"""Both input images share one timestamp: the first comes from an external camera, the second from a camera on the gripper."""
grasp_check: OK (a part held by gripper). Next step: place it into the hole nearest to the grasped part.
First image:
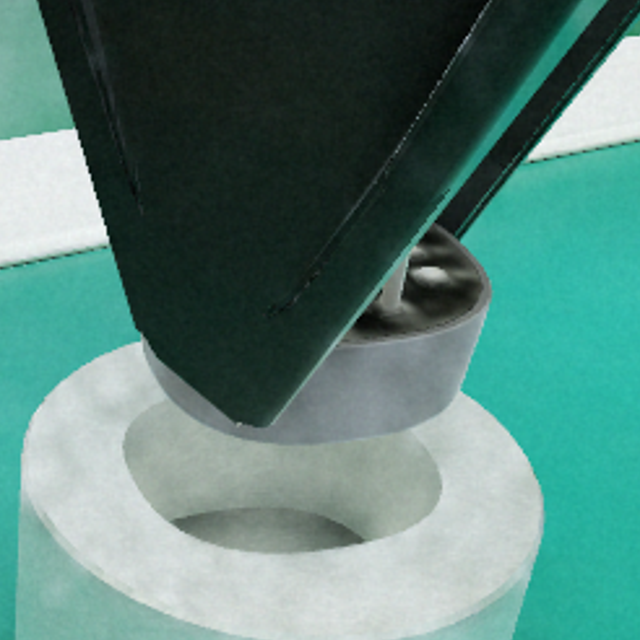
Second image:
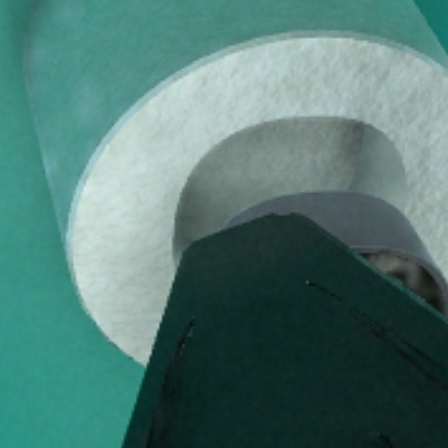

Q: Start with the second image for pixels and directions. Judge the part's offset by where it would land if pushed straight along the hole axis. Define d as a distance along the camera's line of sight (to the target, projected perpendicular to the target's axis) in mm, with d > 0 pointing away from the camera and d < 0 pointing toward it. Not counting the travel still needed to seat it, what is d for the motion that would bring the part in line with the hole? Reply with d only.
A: 1.7
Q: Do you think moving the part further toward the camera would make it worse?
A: Yes
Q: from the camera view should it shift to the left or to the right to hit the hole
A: to the right
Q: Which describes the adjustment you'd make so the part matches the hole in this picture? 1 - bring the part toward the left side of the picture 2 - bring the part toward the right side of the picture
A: 2
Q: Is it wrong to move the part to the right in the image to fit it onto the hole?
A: No
